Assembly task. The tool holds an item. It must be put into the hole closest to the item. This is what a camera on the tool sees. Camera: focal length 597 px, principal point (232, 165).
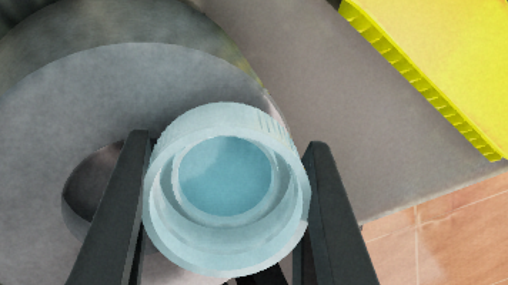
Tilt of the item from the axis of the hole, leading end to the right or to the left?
Right
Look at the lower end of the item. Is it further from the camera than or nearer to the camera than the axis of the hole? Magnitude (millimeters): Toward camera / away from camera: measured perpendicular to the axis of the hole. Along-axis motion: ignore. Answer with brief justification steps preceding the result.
Leading end at (224, 169), hole at (138, 201)
Gap along the axis ≈ 5.8 mm
Pushed straight in, it lands at (217, 154)
Its miss has a component of 19.4 px nearer to the camera
Scale that way ≈ 3.7 px/mm
Offset = 19.4 / 3.7 = 5.2 mm
Answer: 5.2 mm nearer
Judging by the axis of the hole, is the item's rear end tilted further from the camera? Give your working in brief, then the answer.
If it were straight, the item would be seen about 38° from end-on
It's seen about 25° from end-on
Its rear end leans 38 - 25 = 13° nearer to the camera, so its leading end points further from the camera
Answer: No
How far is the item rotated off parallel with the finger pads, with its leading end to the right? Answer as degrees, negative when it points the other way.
0
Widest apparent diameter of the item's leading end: 145 px
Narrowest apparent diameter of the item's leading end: 131 px
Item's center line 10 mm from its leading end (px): (225, 191)
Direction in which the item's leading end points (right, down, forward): [-0.03, -0.42, 0.91]
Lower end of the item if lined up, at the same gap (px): (142, 217)
